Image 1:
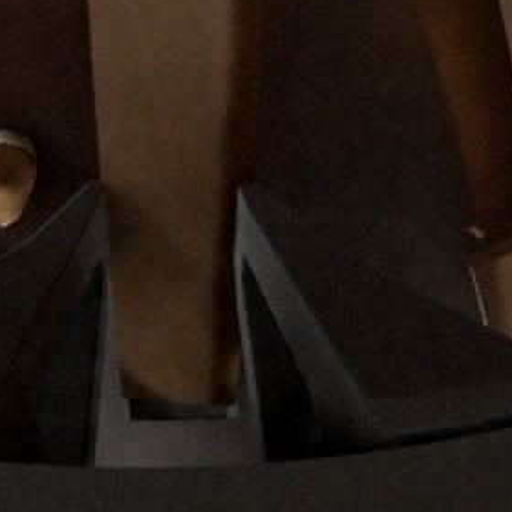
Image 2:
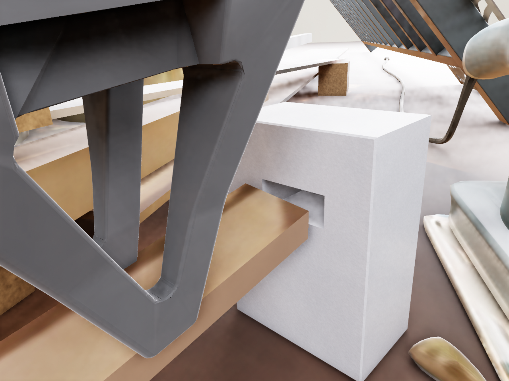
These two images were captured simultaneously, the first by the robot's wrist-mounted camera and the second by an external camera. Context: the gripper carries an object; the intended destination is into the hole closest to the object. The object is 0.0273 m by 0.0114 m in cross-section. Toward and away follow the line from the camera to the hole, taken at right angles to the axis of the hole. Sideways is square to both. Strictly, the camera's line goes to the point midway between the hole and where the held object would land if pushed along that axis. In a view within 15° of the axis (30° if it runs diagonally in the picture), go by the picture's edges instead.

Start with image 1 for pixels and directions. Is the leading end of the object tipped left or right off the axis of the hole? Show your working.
Leading end at (180, 384)
50 mm back along its center line: (179, 229)
If it were straight, that would be at (186, 260)
The difference has a component of 8.7 px left
At about 5.18 px/mm, that's 8.7 / 5.18 = 1.7 mm
Its tail end leans asin(1.7 / 50) = 2° that way, so its leading end points right
Answer: Right
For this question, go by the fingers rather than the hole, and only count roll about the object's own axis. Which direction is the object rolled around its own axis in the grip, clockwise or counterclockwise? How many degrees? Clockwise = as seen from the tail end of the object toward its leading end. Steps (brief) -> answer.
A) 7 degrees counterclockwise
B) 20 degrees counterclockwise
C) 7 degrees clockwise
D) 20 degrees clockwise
Across its leading end, its midline runs from (125, 379) to (236, 387)
Square in the fingers, that would run from (125, 385) to (236, 382)
So it's rolled about 7° clockwise
Answer: C
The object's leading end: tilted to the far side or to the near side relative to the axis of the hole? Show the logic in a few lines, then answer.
If it were straight, the object would be seen about 28° from end-on
It's seen about 38° from end-on
Its tail end leans 38 - 28 = 10° to the far side, so its leading end points to the near side
Answer: Near side
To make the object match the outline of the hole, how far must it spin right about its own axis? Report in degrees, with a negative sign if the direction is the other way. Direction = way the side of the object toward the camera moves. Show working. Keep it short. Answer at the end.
Across its leading end, its midline runs from (125, 379) to (236, 387)
Matched to the hole, that would run from (125, 386) to (236, 381)
So it's rolled about 8° left
Answer: 8
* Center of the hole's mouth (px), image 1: (181, 398)
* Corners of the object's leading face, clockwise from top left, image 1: (129, 362), (237, 370), (235, 405), (122, 397)
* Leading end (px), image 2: (275, 209)
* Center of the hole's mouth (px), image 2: (291, 202)
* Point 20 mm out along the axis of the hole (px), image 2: (252, 221)
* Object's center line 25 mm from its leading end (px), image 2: (224, 248)
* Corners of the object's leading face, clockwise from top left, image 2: (245, 183), (308, 210), (308, 238), (247, 208)
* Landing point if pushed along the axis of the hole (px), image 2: (292, 201)
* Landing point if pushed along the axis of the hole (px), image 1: (180, 400)
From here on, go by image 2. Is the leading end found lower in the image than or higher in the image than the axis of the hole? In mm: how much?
Higher, 0.2 mm
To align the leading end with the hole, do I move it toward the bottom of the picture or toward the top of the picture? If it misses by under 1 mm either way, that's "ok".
ok
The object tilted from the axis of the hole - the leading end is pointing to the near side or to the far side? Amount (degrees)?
Near side, 5 degrees
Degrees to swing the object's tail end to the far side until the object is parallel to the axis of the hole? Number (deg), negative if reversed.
-5
